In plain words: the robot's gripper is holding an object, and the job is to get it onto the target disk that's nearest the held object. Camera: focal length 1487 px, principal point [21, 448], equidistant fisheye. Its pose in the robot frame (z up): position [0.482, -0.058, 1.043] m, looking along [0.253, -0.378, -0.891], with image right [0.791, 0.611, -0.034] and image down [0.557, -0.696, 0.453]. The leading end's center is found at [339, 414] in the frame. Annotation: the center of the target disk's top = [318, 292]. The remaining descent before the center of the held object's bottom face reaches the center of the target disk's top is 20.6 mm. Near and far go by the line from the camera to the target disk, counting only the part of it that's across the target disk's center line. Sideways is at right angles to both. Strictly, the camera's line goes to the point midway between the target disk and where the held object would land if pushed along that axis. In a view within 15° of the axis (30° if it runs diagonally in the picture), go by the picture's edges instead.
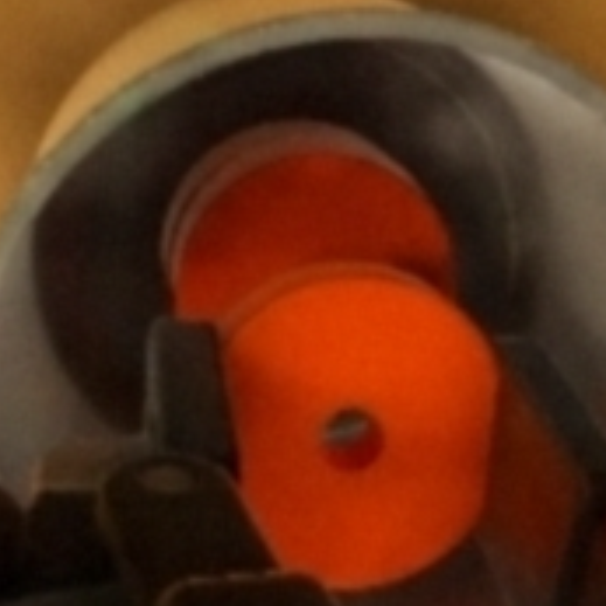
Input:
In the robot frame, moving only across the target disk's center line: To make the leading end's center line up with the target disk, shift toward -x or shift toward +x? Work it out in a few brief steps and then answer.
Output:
Move to the right ≈ 3.0 mm, along [0.47, 0.88, 0.00]
Move further from the camera ≈ -6.9 mm, along [0.88, -0.47, 0.00]
x: 3.0 × 0.47 + -6.9 × 0.88 = -4.7 mm
Answer: -x
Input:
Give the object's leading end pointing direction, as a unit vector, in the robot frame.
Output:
[0.11, -0.15, -0.98]
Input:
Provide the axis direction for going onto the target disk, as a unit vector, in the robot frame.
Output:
[0.00, 0.00, -1.00]
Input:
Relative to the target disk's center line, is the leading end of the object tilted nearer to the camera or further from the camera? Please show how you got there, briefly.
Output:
Leading end at [339, 414]
10 mm back along its center line: [355, 437]
If it were straight, that would be at [353, 452]
The difference has a component of 13.2 px nearer to the camera
At about 7.84 px/mm, that's 13.2 / 7.84 = 1.7 mm
Its rear end leans asin(1.7 / 10) = 10° that way, so its leading end points further from the camera
Answer: Further
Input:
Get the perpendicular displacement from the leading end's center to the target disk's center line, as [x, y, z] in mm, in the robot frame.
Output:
[-4.6, 5.9, 0.0]
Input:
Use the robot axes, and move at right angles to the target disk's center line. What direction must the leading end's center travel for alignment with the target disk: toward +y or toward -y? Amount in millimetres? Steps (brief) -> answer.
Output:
Move to the right ≈ 3.0 mm, along [0.47, 0.88, 0.00]
Move further from the camera ≈ -6.9 mm, along [0.88, -0.47, 0.00]
y: 3.0 × 0.88 + -6.9 × -0.47 = 5.9 mm
Answer: +y, 5.9 mm
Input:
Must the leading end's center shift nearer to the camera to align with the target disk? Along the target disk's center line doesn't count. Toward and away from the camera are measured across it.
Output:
Yes
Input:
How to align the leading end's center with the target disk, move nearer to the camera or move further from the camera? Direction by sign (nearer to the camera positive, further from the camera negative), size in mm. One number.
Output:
6.9
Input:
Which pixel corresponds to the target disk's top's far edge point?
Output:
[364, 411]
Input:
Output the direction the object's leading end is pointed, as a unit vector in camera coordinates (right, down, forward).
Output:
[0.02, -0.28, 0.96]
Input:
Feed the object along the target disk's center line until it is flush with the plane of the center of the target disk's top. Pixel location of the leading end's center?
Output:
[314, 345]
